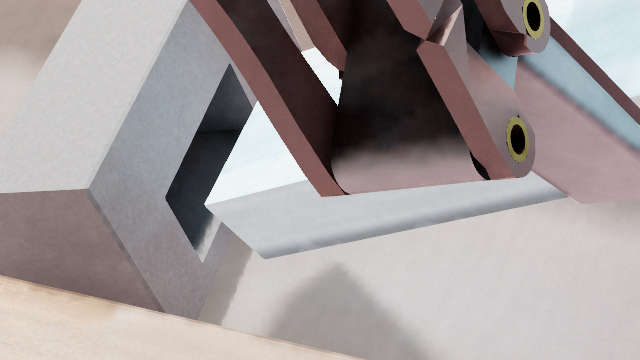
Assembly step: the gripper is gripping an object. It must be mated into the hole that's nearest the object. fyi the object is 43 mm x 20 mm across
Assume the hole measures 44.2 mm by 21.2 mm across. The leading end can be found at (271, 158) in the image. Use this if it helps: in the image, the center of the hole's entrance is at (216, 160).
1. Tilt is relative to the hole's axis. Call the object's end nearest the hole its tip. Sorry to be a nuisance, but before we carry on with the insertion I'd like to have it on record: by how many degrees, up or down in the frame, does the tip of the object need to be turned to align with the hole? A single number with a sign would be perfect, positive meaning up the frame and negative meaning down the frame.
+8.1°
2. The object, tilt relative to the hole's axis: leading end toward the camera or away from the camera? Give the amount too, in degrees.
20.2° away
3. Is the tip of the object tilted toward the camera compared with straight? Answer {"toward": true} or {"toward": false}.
{"toward": false}
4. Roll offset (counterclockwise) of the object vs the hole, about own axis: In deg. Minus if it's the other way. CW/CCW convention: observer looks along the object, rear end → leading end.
4.0
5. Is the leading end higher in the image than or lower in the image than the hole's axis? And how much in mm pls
0.1 mm lower
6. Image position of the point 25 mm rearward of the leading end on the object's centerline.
(347, 137)
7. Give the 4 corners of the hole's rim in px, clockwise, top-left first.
(229, 62), (262, 127), (202, 263), (164, 197)
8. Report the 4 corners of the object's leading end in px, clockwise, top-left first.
(277, 59), (333, 114), (263, 261), (202, 205)
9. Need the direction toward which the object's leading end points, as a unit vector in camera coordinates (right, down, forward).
[-0.68, 0.17, 0.72]
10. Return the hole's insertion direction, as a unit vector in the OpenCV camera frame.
[-0.90, 0.05, 0.44]
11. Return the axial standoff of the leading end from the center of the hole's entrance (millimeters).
14.4
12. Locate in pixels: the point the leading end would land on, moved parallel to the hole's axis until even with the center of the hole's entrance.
(215, 161)
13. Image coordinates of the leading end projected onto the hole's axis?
(272, 157)
